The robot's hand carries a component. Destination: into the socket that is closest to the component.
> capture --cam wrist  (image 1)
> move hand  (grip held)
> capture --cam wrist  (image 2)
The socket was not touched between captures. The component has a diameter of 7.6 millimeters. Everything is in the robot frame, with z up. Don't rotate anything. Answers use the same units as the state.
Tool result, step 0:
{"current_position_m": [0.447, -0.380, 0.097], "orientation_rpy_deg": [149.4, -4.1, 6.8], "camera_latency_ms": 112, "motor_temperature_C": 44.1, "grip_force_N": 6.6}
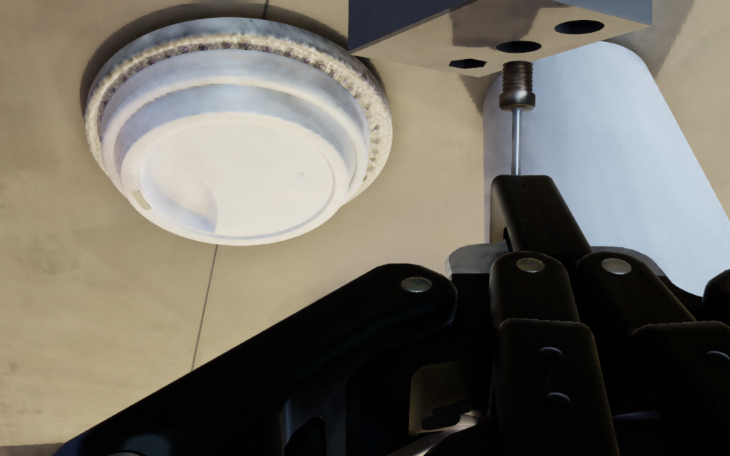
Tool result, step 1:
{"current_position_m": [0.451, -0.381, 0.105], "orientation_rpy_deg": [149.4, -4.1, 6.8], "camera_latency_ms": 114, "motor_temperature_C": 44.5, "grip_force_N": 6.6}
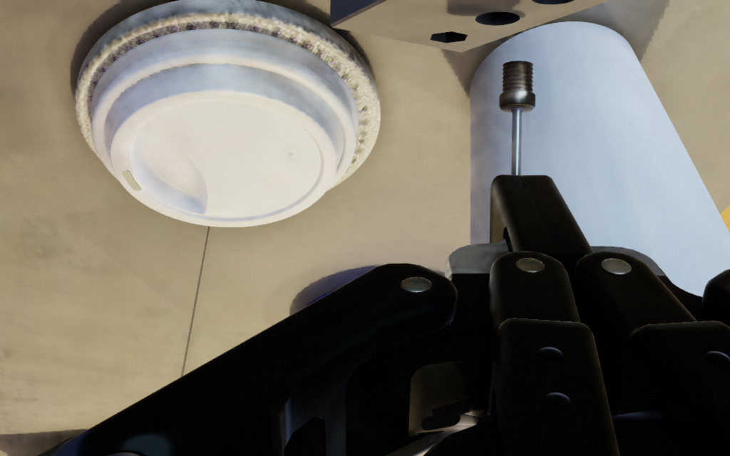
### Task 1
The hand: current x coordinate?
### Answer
0.451
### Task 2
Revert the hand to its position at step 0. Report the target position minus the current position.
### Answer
[-0.004, 0.001, -0.008]
